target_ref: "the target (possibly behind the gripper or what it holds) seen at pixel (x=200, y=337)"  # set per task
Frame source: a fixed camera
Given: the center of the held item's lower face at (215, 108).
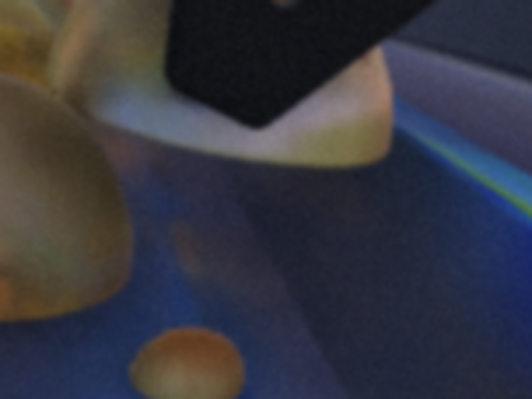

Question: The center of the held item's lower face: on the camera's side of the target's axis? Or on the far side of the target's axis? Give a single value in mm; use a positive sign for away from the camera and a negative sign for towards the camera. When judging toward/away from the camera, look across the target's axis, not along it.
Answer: 1.8
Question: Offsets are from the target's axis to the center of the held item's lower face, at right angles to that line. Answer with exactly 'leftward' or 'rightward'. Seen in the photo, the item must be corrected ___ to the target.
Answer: rightward
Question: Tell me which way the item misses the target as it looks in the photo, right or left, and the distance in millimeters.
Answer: Left, 9.0 millimeters
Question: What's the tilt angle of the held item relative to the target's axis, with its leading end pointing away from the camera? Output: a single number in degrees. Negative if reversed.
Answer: 1
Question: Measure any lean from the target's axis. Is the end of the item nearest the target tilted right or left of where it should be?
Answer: right
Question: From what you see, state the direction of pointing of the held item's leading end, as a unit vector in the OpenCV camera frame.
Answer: [-0.19, 0.91, 0.36]
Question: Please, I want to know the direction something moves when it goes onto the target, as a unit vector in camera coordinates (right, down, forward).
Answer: [-0.26, 0.90, 0.35]
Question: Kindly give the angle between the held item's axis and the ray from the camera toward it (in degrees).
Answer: 78
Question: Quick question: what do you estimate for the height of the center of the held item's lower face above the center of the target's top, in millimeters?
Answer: 40.0
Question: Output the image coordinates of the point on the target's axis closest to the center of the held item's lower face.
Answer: (268, 127)
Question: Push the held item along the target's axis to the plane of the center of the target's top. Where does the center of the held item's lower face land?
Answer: (154, 317)
